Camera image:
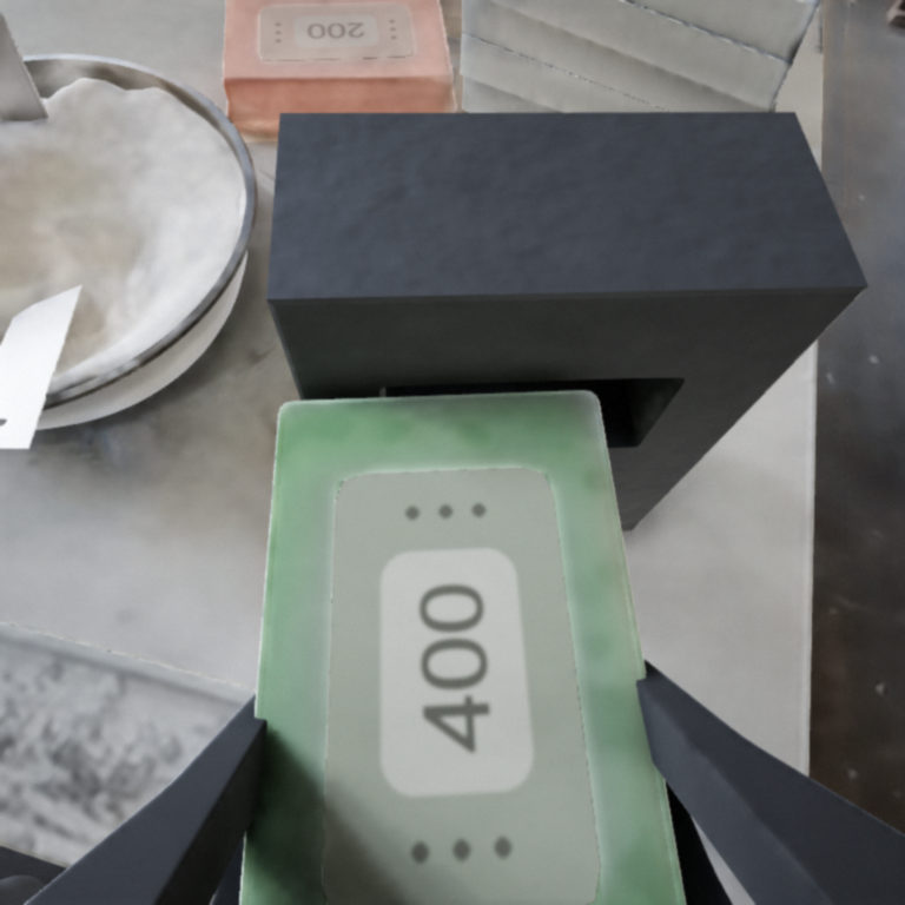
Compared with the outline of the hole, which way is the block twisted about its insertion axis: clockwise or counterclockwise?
It's twisted counterclockwise.
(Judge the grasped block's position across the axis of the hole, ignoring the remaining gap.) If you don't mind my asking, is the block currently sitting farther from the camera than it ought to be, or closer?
closer
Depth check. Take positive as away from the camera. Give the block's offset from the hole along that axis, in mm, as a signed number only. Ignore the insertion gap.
-7.6
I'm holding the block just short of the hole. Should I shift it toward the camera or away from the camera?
I should shift it away from the camera.
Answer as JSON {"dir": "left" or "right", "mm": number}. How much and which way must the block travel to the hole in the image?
{"dir": "right", "mm": 17.6}
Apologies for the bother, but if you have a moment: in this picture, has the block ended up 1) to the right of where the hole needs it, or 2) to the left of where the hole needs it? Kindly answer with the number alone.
2
